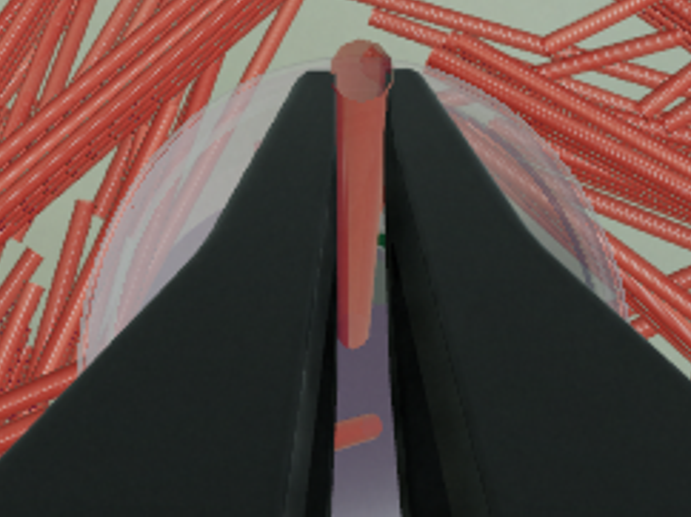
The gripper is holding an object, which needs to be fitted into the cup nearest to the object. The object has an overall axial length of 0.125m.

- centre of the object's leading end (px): (352, 330)
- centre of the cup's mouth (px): (356, 330)
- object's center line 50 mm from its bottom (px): (355, 264)
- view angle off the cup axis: 6°
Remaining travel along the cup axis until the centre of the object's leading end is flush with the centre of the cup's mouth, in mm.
Hard to tell when looking along the axis: probably 0 to 11 mm. A look from the side would settle it.
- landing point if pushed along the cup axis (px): (352, 331)
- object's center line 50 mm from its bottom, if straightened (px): (355, 287)
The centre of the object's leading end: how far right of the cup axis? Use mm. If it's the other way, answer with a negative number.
-1
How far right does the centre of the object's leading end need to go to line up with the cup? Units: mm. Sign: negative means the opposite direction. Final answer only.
1
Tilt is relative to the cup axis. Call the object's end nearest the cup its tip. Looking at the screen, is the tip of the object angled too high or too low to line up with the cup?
Too low
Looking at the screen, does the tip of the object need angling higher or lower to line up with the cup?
Higher
